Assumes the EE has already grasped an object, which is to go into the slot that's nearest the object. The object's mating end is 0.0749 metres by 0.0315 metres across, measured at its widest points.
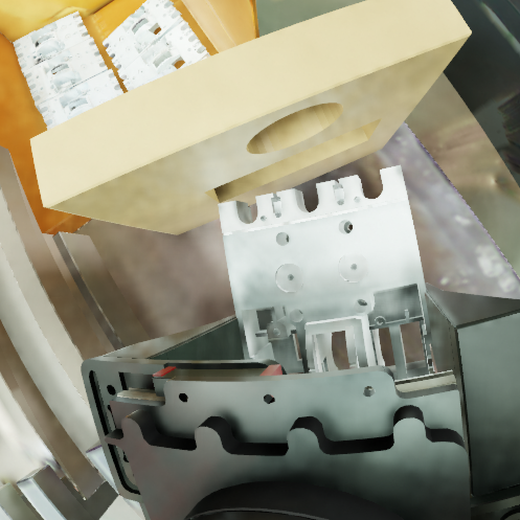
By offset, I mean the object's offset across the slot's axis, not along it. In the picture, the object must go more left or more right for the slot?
More left

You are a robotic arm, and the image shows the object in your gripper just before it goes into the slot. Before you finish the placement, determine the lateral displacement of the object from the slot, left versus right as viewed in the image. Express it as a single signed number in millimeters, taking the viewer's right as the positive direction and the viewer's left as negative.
+2 mm

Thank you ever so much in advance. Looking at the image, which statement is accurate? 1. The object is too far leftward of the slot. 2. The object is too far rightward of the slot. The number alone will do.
2

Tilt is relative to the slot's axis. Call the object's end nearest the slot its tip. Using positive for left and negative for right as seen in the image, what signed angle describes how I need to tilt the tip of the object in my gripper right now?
14°

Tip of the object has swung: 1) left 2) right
2

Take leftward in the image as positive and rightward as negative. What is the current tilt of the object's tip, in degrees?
-14°
